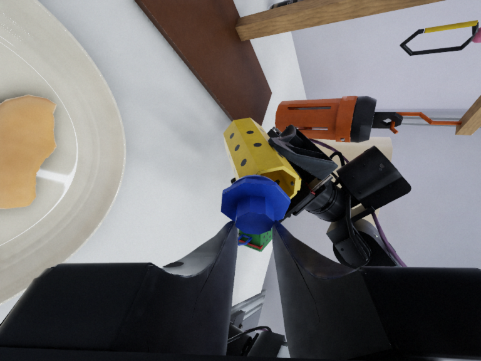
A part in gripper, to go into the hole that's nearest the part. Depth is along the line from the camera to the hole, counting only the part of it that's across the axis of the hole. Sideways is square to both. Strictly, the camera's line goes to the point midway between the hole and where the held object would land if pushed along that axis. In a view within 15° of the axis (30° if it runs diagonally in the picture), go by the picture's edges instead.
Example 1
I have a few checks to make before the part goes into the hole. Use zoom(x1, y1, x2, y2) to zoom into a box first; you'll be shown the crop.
zoom(170, 120, 320, 270)
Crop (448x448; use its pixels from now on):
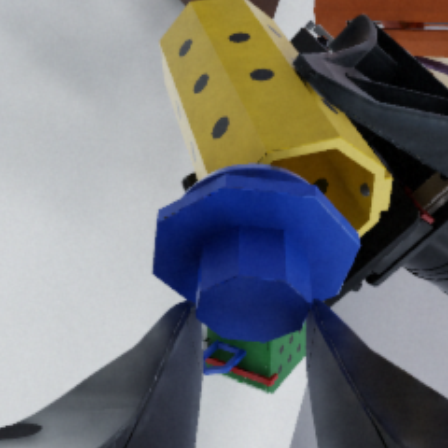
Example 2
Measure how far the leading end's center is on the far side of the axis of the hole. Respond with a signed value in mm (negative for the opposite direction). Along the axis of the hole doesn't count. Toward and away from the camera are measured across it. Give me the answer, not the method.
-13.9
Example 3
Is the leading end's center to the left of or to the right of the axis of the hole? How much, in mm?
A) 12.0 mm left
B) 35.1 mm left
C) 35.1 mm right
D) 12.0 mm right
A
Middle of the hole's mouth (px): (302, 213)
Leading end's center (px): (252, 213)
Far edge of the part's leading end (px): (274, 256)
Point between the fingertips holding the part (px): (250, 287)
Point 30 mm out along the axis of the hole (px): (346, 296)
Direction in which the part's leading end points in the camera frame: [0.05, -0.69, 0.72]
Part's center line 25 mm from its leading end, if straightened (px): (283, 287)
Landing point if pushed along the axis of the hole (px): (245, 198)
